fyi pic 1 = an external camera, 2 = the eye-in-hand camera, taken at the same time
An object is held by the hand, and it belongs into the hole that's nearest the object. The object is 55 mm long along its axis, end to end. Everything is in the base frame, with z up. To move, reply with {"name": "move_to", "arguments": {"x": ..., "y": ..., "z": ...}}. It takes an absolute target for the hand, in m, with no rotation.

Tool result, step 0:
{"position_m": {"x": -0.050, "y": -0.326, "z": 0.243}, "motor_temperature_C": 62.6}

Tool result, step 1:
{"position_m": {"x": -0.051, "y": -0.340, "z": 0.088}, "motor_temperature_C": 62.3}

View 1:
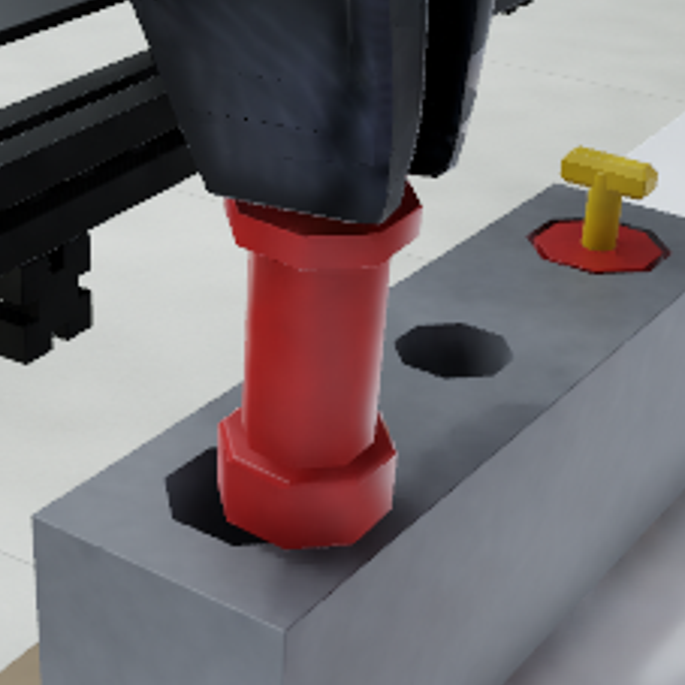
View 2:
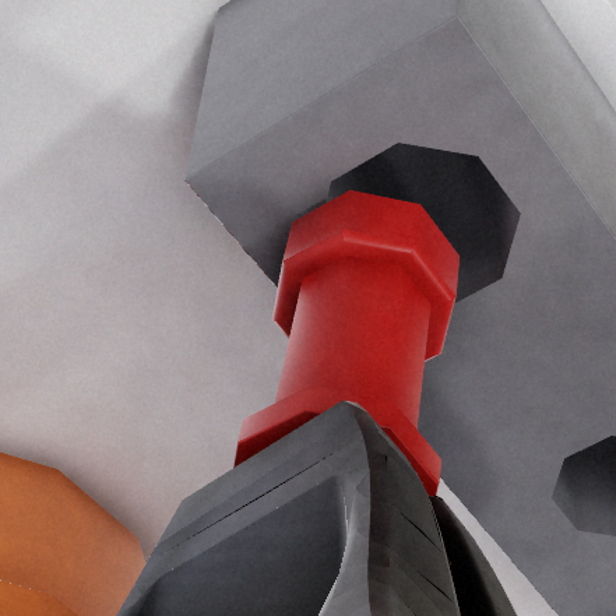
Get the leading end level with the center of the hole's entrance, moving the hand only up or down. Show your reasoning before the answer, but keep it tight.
Now at {"x": -0.051, "y": -0.340, "z": 0.088}
Move by {"x": 0.000, "y": 0.000, "z": -0.001}
x: -0.051 + 0.000 = -0.051
y: -0.340 + 0.000 = -0.340
z: 0.088 - 0.001 = 0.087
=> {"name": "move_to", "arguments": {"x": -0.051, "y": -0.340, "z": 0.087}}
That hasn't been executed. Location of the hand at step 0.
{"x": -0.050, "y": -0.326, "z": 0.243}
